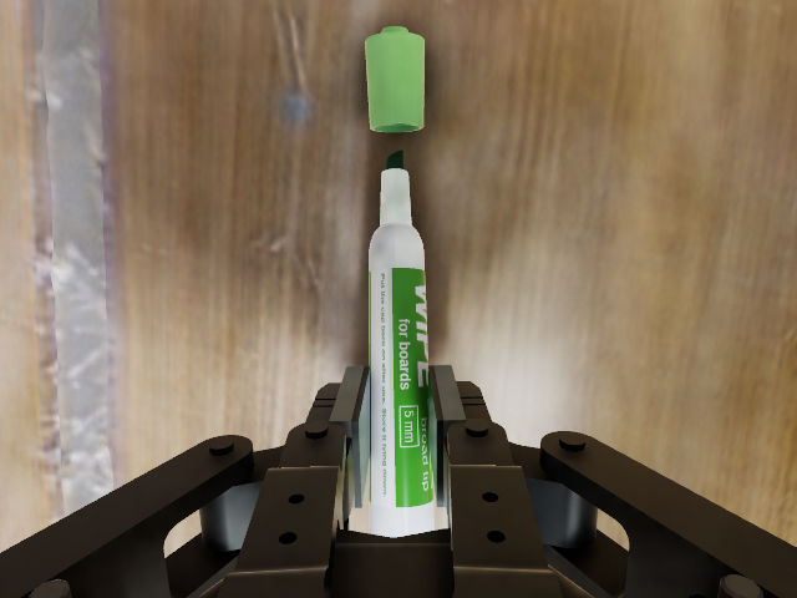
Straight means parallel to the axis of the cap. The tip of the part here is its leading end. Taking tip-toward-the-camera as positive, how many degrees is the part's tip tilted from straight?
-14 degrees
